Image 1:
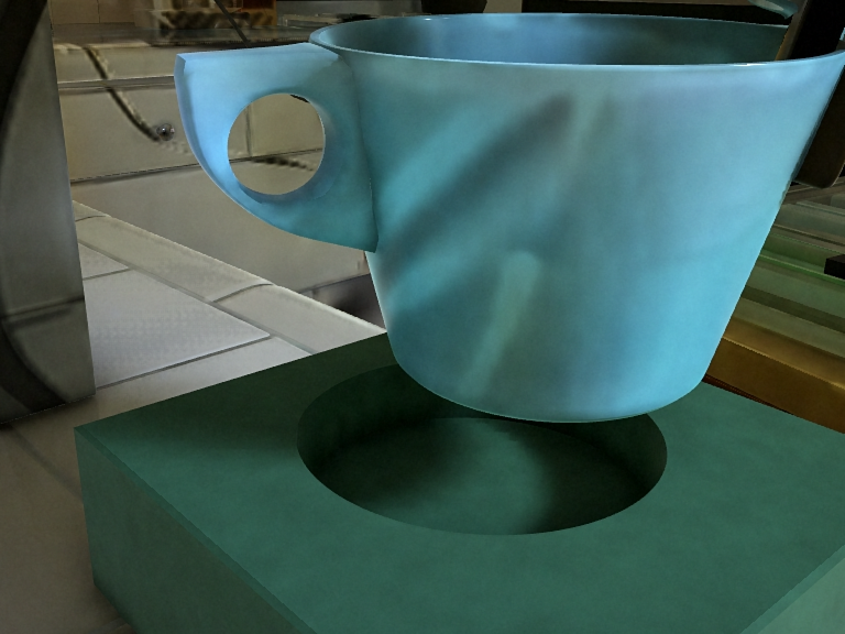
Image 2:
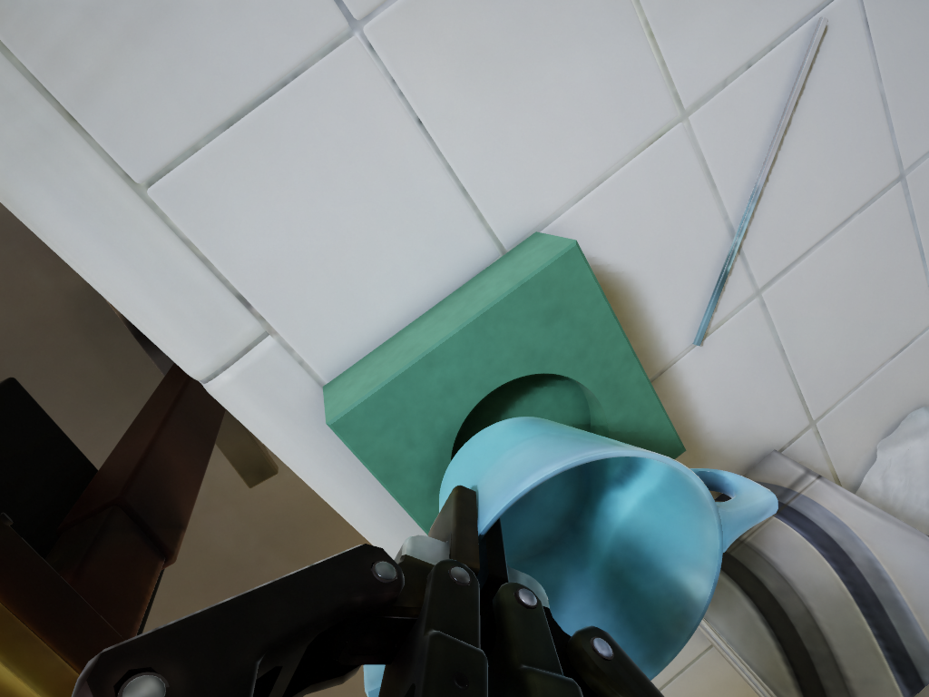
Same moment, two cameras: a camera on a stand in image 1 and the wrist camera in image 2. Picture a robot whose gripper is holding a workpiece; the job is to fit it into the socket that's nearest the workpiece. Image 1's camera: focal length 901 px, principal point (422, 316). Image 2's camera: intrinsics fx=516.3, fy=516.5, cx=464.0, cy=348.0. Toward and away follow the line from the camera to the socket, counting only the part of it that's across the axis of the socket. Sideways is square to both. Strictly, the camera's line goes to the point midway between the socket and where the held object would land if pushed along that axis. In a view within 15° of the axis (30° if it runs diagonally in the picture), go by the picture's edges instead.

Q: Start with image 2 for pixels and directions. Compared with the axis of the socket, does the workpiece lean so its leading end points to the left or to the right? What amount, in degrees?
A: 2° left
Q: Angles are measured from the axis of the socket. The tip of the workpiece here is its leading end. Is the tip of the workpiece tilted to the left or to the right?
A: The tip is tilted to the left.
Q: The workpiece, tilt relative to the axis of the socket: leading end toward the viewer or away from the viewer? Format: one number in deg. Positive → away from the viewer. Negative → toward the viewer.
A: 1
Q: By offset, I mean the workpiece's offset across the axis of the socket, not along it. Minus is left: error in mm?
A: -15.9 mm
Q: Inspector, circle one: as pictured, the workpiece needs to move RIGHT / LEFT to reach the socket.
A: Right
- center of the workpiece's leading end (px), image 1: (545, 350)
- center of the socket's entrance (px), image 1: (479, 429)
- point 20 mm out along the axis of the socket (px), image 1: (483, 342)
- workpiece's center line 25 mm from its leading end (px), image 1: (553, 240)
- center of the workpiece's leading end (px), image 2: (513, 488)
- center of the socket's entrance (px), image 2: (533, 453)
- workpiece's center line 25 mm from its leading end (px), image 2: (539, 521)
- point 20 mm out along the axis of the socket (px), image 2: (552, 476)
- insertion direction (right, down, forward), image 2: [-0.28, -0.29, 0.91]
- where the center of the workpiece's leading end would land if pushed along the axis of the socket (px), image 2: (501, 470)
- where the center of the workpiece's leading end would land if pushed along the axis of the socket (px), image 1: (541, 413)
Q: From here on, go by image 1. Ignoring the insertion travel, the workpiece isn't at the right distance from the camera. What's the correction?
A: Bring it closer to the camera.
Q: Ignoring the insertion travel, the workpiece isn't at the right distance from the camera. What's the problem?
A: It's too far from the camera.
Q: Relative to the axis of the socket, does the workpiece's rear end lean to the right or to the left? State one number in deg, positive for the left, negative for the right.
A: 0
